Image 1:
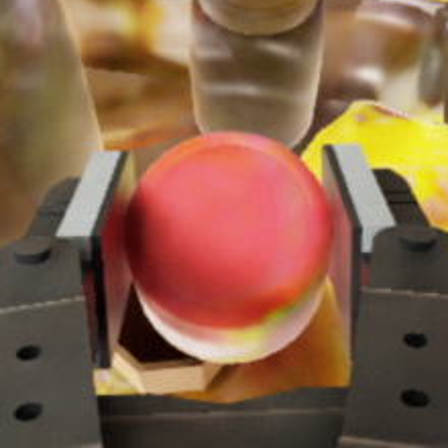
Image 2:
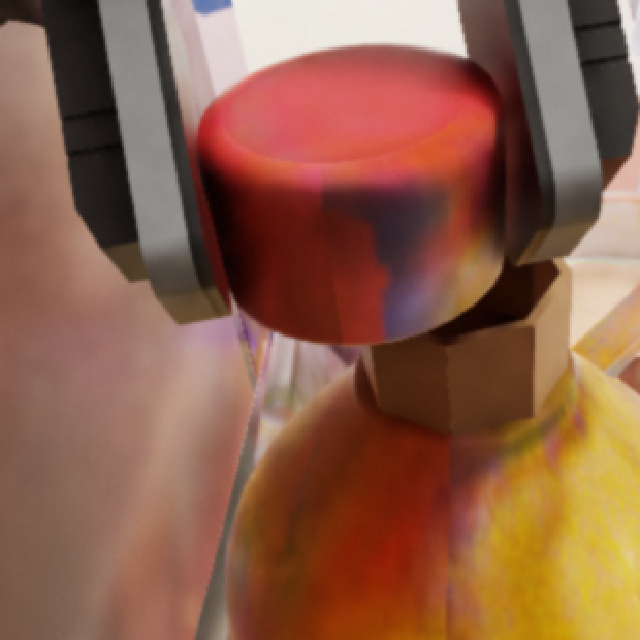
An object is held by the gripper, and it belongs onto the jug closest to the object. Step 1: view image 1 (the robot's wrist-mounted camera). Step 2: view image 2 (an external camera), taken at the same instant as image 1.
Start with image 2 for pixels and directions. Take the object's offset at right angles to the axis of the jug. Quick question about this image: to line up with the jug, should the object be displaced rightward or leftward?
It should be displaced rightward.
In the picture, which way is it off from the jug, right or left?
left
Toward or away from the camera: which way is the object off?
Toward the camera
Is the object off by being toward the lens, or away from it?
Toward the lens, 4.1 mm.
